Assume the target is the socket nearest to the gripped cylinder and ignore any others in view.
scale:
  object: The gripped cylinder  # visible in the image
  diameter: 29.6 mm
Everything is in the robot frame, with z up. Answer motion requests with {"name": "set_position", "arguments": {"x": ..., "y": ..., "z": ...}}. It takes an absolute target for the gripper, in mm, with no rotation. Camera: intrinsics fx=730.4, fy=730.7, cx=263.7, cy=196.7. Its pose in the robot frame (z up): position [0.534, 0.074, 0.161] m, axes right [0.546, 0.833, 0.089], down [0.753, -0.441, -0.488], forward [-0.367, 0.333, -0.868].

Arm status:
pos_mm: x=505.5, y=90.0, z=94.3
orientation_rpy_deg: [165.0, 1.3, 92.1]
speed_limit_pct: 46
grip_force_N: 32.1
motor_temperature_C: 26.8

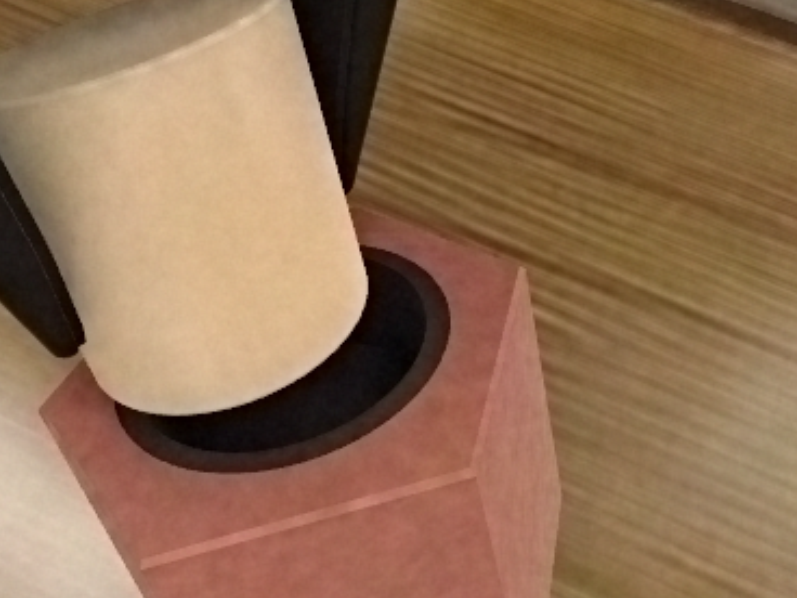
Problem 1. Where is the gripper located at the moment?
x=505.5, y=90.0, z=94.3
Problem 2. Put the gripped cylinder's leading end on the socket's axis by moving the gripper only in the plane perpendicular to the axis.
{"name": "set_position", "arguments": {"x": 504.2, "y": 94.6, "z": 93.2}}
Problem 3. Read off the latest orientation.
[165.0, 1.3, 92.1]
